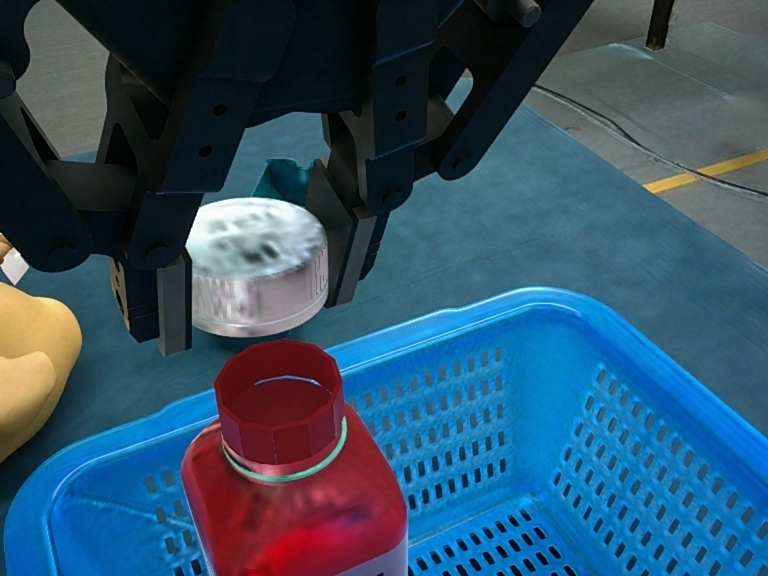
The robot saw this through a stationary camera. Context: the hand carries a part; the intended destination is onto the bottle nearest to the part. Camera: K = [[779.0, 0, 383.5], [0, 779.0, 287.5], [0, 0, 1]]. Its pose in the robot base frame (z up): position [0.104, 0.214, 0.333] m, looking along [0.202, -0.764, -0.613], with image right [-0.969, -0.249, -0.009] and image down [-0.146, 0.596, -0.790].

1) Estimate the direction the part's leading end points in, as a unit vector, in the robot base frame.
[0.04, 0.06, -1.00]
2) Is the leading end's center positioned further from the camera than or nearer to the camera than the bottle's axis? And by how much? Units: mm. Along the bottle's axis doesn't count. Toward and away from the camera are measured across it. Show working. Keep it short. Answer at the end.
Leading end at (251, 288), bottle at (278, 382)
Gap along the axis ≈ 23.0 mm
Pushed straight on, it lands at (260, 354)
Its miss has a component of 30.2 px further from the camera
Scale that way ≈ 2.51 px/mm
Offset = 30.2 / 2.51 = 12.0 mm
=> Further, 12.0 mm
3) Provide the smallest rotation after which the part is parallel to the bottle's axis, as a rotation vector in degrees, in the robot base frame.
[-3, 2, 0]
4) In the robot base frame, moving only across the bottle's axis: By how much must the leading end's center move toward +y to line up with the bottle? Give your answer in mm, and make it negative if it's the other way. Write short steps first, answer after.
Move to the right ≈ 3.7 mm, along [-0.90, -0.44, 0.00]
Move further from the camera ≈ -12.0 mm, along [0.44, -0.90, 0.00]
y: 3.7 × -0.44 + -12.0 × -0.9 = 9.2 mm
=> 9.2
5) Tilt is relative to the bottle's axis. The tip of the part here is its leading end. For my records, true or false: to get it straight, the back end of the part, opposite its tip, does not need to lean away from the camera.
True
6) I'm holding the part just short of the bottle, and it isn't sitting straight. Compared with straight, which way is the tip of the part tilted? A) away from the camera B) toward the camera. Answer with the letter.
B
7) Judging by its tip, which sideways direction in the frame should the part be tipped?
Right
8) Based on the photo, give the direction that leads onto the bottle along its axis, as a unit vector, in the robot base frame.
[0.00, 0.00, -1.00]
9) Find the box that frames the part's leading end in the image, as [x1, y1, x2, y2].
[172, 247, 328, 337]
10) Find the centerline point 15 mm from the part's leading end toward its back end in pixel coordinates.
(247, 239)
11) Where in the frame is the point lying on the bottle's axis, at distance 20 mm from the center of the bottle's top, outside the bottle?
(270, 324)
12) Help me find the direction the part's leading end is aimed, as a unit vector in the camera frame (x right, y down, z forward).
[-0.04, 0.82, 0.58]
